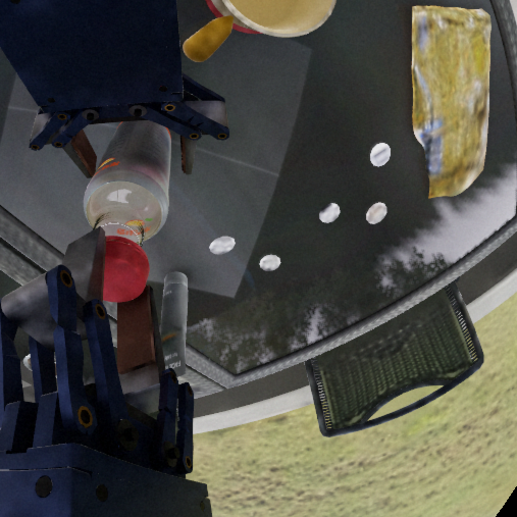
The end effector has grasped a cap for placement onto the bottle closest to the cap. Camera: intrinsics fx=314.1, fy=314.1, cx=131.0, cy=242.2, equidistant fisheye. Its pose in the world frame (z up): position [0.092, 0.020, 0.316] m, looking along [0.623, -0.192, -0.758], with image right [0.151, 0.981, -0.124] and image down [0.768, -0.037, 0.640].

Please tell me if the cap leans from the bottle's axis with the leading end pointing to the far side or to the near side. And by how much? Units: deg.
1° to the near side

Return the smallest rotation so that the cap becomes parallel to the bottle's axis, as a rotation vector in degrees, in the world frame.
[0, -1, 0]

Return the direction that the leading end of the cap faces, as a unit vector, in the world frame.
[-0.02, 0.00, -1.00]

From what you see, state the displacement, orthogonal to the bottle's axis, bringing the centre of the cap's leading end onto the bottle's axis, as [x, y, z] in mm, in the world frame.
[-3.2, -1.2, 0.0]

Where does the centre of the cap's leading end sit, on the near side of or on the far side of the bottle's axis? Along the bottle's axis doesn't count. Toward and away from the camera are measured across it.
far side

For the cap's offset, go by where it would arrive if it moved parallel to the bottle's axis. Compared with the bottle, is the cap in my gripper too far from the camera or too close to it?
It's too far from the camera.

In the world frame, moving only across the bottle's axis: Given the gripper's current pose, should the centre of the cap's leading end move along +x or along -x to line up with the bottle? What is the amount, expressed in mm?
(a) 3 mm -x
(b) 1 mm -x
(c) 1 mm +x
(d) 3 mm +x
a
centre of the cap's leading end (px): (116, 259)
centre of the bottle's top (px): (116, 242)
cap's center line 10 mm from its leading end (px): (113, 271)
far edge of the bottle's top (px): (112, 259)
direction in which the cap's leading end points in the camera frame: [0.12, -0.65, 0.75]
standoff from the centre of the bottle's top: 11 mm
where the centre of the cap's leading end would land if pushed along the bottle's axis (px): (119, 246)
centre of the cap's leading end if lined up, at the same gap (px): (113, 255)
